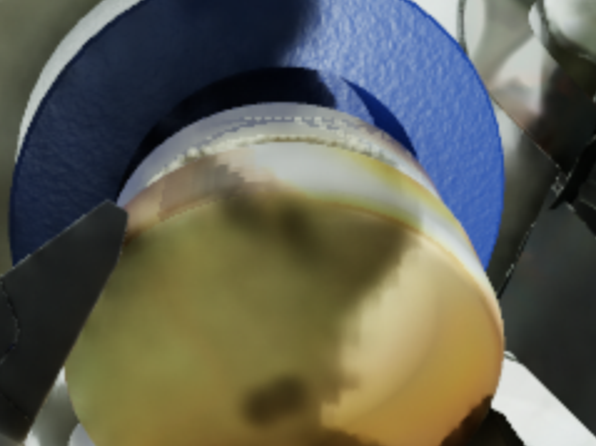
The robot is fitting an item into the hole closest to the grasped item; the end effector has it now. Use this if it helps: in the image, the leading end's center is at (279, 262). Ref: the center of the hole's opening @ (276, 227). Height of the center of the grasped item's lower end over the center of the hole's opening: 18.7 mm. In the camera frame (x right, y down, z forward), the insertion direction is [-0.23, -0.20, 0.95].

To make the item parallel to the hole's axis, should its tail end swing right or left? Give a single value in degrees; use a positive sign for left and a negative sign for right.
-13

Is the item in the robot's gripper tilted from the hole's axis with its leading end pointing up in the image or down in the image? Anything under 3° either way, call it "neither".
up

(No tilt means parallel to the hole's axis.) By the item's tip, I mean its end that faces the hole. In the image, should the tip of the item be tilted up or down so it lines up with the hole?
down

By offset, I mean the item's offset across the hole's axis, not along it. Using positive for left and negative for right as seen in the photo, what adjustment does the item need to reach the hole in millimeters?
-4.3 mm

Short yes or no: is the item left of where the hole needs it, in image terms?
Yes

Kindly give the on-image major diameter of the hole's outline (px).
323

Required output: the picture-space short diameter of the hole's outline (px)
287

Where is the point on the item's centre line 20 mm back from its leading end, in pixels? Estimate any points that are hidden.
(282, 320)

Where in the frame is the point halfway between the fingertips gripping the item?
(295, 337)

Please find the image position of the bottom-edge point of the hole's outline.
(274, 365)

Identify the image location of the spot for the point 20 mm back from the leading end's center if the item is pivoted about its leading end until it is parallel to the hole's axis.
(309, 308)

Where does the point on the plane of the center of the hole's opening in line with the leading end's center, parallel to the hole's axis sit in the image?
(256, 227)
